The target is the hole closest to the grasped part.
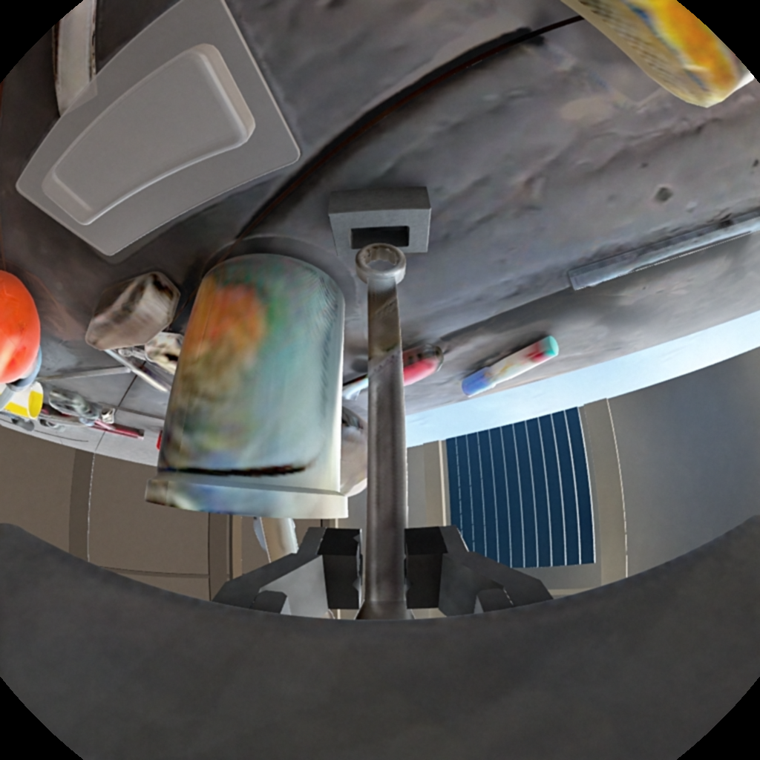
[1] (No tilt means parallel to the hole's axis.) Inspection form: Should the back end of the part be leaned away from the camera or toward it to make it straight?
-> The back end should be leaned 6° away from the camera.
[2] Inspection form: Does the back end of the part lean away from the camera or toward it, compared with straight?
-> The back end leans 6° toward the camera.
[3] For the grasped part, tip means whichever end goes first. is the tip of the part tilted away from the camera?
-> yes
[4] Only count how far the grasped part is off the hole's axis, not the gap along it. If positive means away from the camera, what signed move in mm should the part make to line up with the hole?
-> -5.9 mm
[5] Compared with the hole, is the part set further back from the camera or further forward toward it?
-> Further back
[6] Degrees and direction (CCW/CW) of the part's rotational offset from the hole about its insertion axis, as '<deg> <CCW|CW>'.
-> 3 CW
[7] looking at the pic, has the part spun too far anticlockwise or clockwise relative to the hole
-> clockwise
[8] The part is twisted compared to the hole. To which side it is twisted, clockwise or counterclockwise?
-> Clockwise
